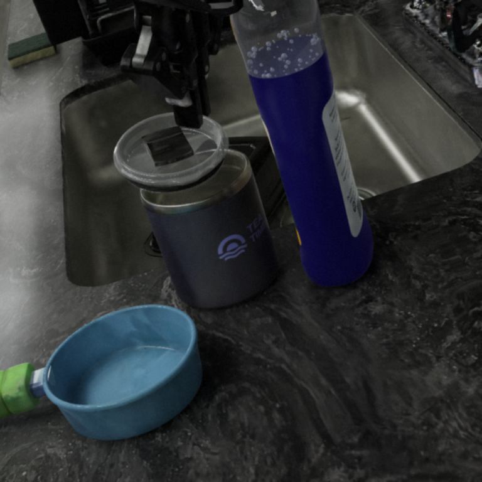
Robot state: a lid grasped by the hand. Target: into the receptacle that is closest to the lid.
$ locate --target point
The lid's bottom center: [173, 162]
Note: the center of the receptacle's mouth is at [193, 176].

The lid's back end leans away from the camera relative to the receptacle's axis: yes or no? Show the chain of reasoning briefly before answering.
If it were straight, the lid would be seen about 66° from end-on
It's seen about 54° from end-on
Its back end leans 66 - 54 = 12° towards the camera, so its bottom points away from the camera
Answer: no

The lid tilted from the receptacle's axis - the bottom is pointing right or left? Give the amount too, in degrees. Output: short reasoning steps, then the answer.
Bottom at [173, 162]
10 mm back along its center line: [171, 152]
If it were straight, that would be at [170, 151]
The difference has a component of 1.5 px right
At about 1.31 px/mm, that's 1.5 / 1.31 = 1.1 mm
Its back end leans asin(1.1 / 10) = 6° that way, so its bottom points left
Answer: 6° left

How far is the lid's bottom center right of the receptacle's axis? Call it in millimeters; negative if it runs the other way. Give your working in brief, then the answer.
Bottom at [173, 162], receptacle at [193, 176]
Gap along the axis ≈ 17.5 mm
Pushed straight in, it lands at [180, 182]
Its miss has a component of 14.5 px left
Scale that way ≈ 1.28 px/mm
Offset = 14.5 / 1.28 = 11.3 mm
Answer: -11.3

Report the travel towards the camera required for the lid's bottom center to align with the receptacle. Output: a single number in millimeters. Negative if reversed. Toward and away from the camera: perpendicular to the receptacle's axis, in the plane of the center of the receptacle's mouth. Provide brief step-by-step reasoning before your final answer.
Bottom at [173, 162], receptacle at [193, 176]
Gap along the axis ≈ 17.5 mm
Pushed straight in, it lands at [180, 182]
Its miss has a component of 1.7 px towards the camera
Scale that way ≈ 0.54 px/mm
Offset = 1.7 / 0.54 = 3.1 mm
Answer: -3.1
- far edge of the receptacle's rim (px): [186, 155]
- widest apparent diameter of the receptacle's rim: 107 px
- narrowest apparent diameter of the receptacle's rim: 45 px
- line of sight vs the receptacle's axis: 65°
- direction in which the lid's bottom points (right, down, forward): [0.12, 0.75, 0.65]
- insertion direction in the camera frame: [0.27, 0.83, 0.49]
